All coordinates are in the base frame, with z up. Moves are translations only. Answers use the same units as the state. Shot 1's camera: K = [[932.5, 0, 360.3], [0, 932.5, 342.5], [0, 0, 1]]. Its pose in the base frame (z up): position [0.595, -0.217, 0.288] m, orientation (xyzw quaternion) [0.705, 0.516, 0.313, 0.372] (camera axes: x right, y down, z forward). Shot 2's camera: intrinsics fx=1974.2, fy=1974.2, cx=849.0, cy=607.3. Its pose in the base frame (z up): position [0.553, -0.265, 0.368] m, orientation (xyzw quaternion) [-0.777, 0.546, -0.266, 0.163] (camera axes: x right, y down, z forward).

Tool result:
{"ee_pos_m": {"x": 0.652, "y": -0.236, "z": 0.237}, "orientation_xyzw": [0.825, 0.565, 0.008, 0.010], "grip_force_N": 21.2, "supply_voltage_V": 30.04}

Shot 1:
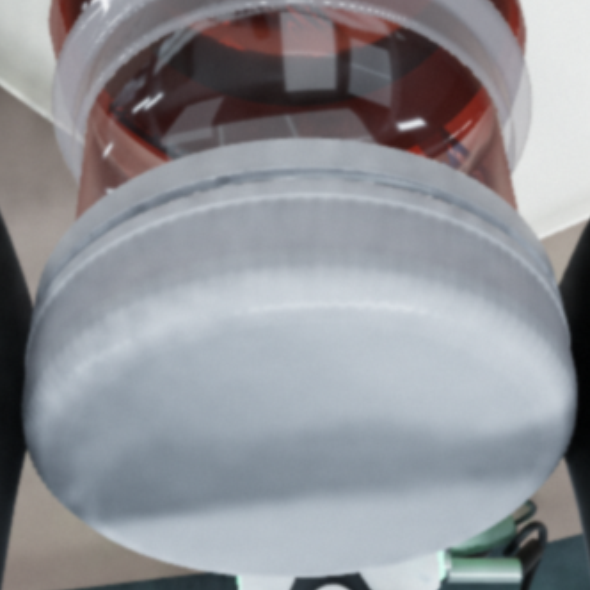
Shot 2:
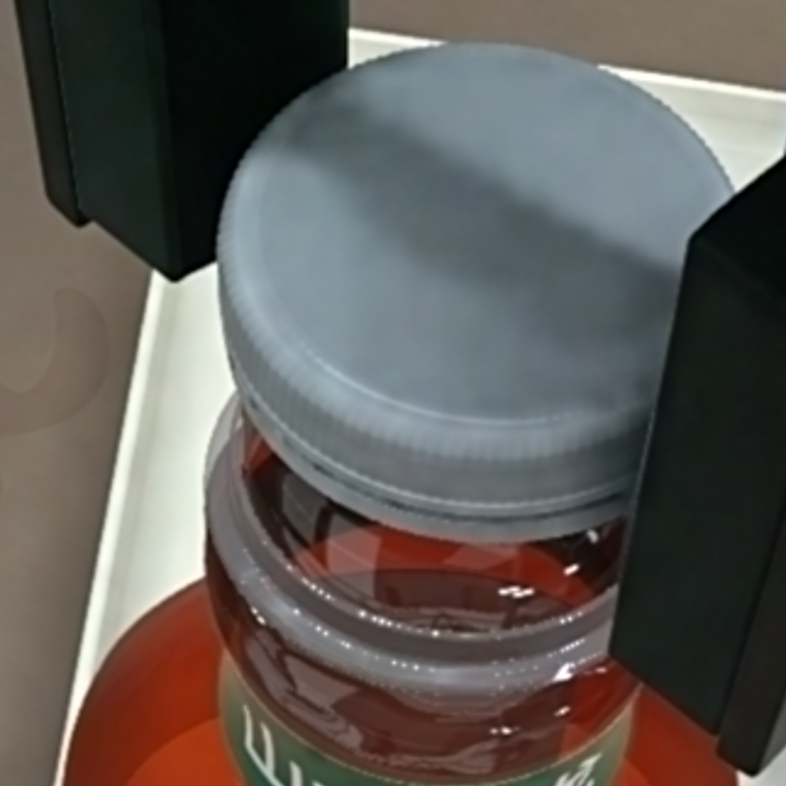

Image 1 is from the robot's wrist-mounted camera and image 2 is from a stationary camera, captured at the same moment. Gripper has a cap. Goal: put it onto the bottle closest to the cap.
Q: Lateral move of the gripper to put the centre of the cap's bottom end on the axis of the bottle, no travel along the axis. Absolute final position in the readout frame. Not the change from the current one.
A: {"x": 0.650, "y": -0.235, "z": 0.237}
